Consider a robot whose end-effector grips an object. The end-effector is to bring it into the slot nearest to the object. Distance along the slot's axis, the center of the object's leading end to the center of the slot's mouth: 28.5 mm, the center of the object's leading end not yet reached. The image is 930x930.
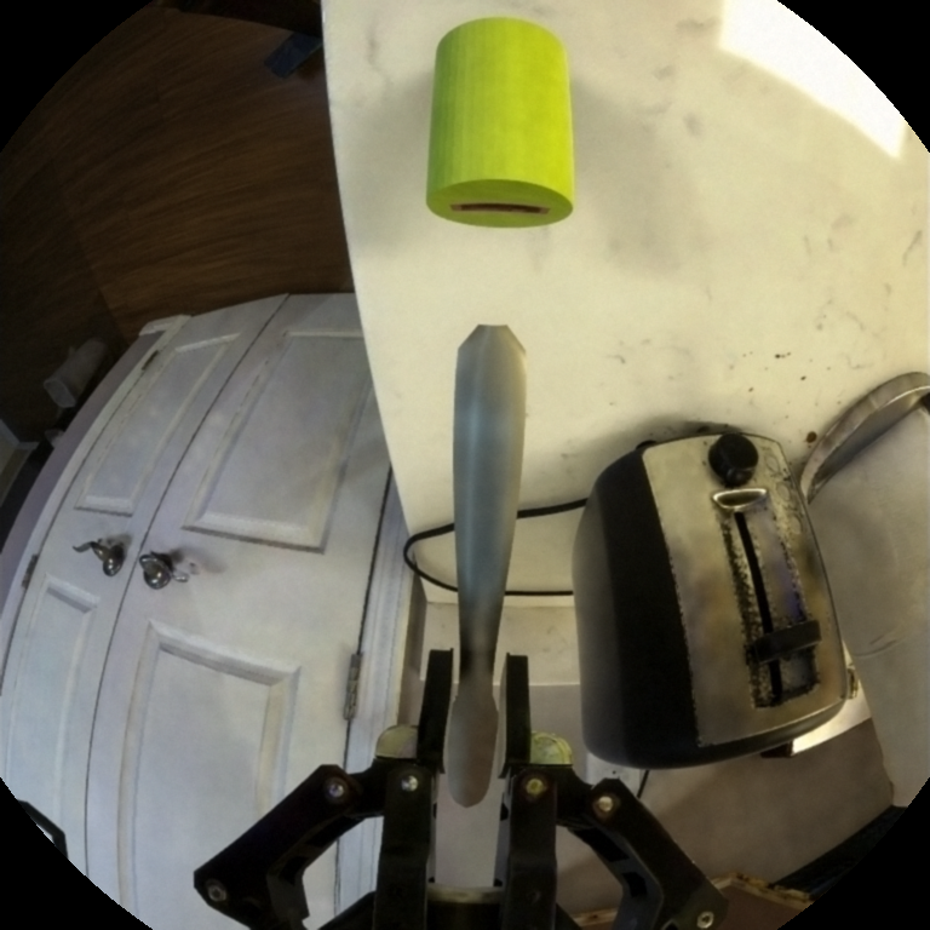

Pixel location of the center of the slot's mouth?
(500, 207)
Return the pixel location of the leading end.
(493, 324)
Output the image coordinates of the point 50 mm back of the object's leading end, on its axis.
(485, 522)
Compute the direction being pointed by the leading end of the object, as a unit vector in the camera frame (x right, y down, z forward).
[0.02, -0.96, -0.29]
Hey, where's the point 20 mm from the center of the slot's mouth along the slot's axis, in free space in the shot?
(498, 287)
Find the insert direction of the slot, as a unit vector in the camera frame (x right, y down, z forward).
[0.03, -0.95, -0.30]
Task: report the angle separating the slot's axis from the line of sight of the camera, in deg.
69°
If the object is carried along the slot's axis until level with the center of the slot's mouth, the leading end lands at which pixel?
(496, 210)
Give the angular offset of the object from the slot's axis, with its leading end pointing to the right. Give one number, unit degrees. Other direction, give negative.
0
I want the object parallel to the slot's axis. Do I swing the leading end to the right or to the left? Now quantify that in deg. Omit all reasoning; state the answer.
0°
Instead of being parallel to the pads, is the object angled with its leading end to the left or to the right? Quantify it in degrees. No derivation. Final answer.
0°
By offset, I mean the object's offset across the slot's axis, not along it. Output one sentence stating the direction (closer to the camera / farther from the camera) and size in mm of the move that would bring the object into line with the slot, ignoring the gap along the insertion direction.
Move it 2.4 mm closer to the camera.
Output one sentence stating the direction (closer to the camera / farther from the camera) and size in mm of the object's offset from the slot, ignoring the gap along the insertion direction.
The object is 2.4 mm farther from the camera.
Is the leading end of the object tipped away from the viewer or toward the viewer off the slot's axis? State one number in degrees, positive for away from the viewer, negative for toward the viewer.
1
